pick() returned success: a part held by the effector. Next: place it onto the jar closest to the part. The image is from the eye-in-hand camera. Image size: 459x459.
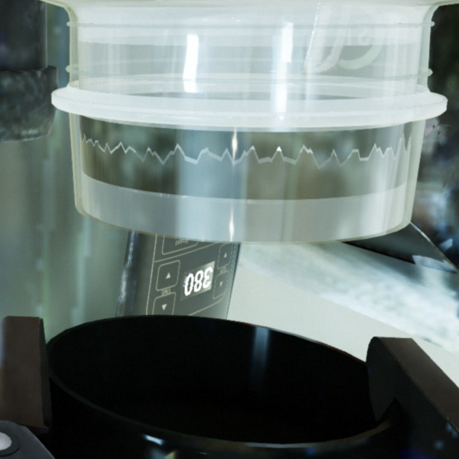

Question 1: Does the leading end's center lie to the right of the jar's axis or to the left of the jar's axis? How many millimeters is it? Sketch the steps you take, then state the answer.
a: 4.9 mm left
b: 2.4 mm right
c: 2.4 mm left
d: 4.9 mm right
Leading end at (216, 370), jar at (237, 207)
Gap along the axis ≈ 25.3 mm
Pushed straight on, it lands at (221, 207)
Its miss has a component of 16.2 px to the left
Scale that way ≈ 6.85 px/mm
Offset = 16.2 / 6.85 = 2.4 mm
=> c

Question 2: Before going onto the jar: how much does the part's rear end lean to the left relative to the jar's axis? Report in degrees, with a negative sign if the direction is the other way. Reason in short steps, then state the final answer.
Leading end at (216, 370)
10 mm back along its center line: (210, 431)
If it were straight, that would be at (214, 431)
The difference has a component of 4.4 px to the left
At about 6.61 px/mm, that's 4.4 / 6.61 = 0.7 mm
Its rear end leans asin(0.7 / 10) = 4° that way, so its leading end points to the right
=> 4

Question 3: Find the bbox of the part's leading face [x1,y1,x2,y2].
[38, 313, 406, 449]

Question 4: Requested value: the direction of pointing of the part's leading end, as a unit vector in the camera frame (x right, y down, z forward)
[0.06, -0.98, -0.17]

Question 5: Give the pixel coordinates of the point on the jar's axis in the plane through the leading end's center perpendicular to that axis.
(232, 368)
